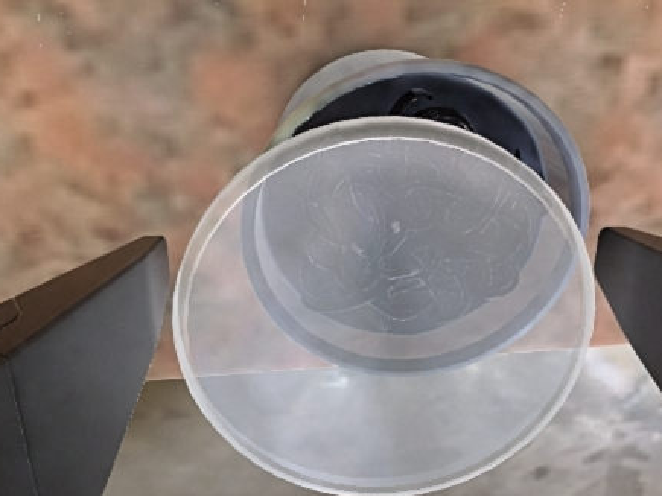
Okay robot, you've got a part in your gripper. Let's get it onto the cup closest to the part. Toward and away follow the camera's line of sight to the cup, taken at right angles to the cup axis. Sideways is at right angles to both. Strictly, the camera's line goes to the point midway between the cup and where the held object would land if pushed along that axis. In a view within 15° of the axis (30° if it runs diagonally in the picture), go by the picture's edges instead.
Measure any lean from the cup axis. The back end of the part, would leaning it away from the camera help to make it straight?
Yes
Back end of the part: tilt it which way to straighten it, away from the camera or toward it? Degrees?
Away from the camera, 4°
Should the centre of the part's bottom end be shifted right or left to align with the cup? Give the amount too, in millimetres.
right, 13 mm
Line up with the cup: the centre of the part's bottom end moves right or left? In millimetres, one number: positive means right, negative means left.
+13
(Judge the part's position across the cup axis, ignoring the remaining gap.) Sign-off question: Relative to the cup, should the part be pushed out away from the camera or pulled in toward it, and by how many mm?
In toward the camera, 5 mm
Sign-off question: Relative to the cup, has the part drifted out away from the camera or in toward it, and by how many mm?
Out away from the camera, 5 mm
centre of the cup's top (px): (416, 236)
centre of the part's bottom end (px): (380, 314)
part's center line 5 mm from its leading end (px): (383, 328)
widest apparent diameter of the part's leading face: 407 px
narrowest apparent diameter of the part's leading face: 359 px
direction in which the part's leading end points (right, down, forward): [-0.01, -0.29, 0.96]
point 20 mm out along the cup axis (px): (438, 284)
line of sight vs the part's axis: 31°
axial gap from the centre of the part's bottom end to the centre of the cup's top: 16 mm
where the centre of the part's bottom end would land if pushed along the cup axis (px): (369, 273)
